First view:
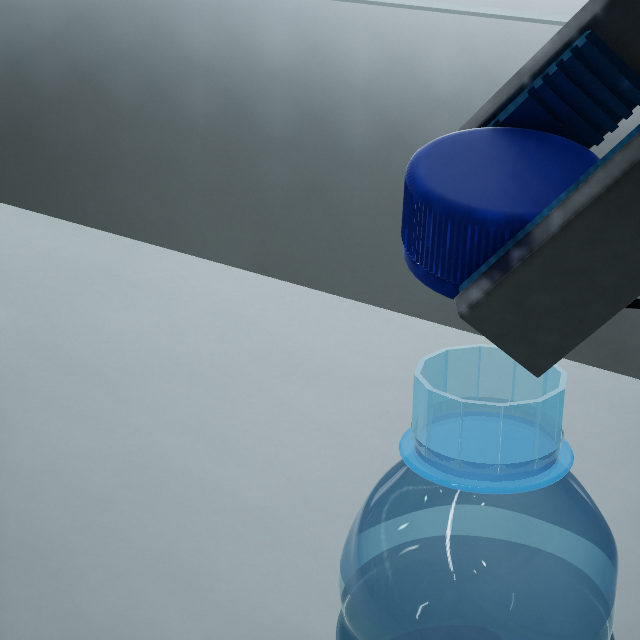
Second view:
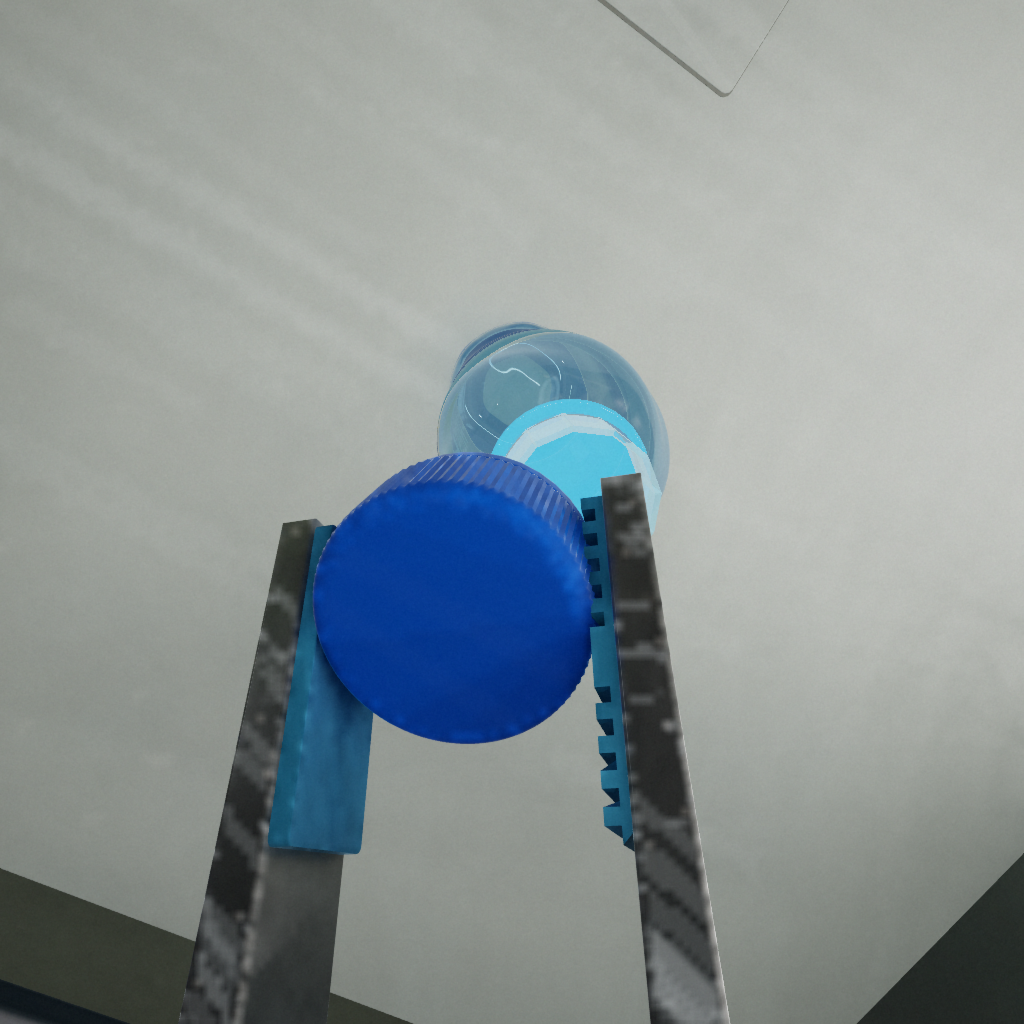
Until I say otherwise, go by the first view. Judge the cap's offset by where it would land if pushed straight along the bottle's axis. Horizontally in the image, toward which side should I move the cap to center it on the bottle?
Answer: The left.

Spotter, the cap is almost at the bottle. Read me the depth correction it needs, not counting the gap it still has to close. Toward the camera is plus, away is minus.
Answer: -23.7 mm

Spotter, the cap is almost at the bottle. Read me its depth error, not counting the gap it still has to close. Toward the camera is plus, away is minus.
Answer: +23.7 mm

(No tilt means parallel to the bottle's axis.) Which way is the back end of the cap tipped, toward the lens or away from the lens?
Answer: Toward the lens

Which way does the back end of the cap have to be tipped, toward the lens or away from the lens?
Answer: Away from the lens

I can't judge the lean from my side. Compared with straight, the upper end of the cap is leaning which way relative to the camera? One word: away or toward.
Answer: toward
